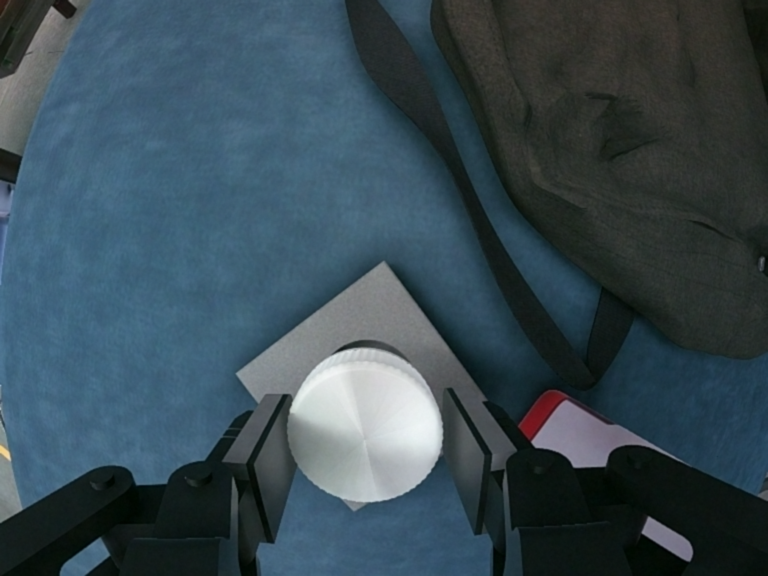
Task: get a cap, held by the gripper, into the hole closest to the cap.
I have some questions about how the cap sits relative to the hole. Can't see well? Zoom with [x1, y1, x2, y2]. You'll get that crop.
[220, 250, 520, 550]
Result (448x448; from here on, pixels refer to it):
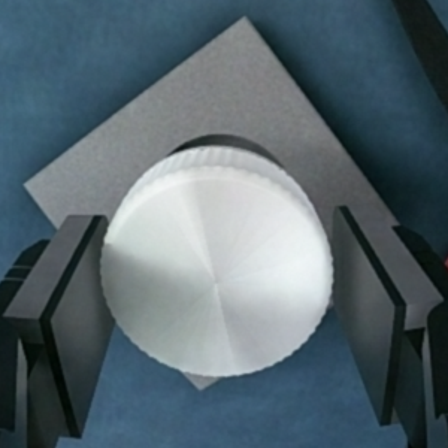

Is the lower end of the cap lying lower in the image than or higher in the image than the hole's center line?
higher

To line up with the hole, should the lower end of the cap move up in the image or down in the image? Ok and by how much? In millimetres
down, 7 mm

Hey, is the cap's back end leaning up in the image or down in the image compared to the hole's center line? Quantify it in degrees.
down, 1°

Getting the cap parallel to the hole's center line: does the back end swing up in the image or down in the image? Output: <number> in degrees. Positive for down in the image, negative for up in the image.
-1
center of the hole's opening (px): (221, 206)
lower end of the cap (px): (218, 245)
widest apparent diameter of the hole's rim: 147 px
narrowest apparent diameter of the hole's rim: 139 px
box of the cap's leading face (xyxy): [117, 145, 319, 332]
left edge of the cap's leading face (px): (116, 243)
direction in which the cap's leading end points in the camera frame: [-0.04, -0.01, 1.00]
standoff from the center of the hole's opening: 54 mm
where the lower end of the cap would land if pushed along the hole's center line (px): (222, 183)
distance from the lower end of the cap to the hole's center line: 7 mm
